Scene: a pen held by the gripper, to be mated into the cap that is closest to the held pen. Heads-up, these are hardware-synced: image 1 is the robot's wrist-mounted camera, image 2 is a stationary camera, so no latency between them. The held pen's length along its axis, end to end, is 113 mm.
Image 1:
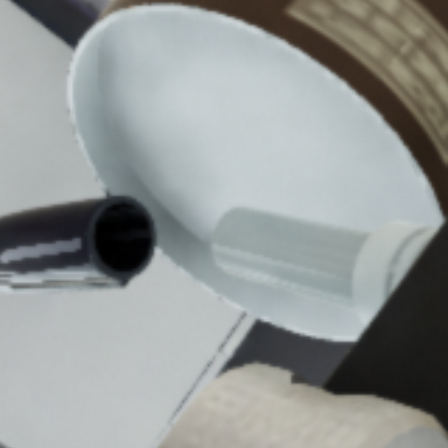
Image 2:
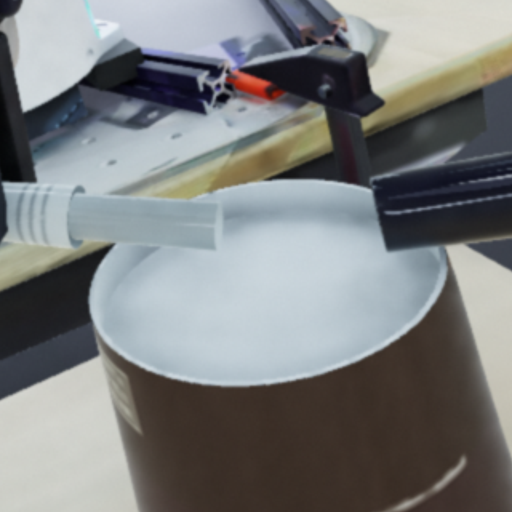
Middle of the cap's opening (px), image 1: (123, 237)
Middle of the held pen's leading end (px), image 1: (239, 239)
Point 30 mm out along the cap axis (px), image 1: (265, 220)
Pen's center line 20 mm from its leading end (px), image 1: (347, 267)
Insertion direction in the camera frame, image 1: [-0.76, 0.13, 0.63]
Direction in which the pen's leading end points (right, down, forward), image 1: [-0.71, -0.09, 0.70]
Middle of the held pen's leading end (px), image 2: (219, 226)
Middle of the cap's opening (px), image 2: (377, 214)
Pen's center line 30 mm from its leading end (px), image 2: (61, 214)
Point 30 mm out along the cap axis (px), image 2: (196, 242)
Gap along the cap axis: 25 mm
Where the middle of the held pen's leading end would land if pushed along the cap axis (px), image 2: (374, 201)
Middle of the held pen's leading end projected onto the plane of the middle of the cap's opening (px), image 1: (120, 251)
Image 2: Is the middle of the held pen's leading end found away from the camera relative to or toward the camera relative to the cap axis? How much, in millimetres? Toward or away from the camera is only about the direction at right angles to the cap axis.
0 mm
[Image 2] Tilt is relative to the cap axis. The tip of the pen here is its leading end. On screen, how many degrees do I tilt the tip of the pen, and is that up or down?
13°, up
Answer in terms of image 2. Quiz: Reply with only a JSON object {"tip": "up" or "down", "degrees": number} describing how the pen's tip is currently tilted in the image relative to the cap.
{"tip": "down", "degrees": 13}
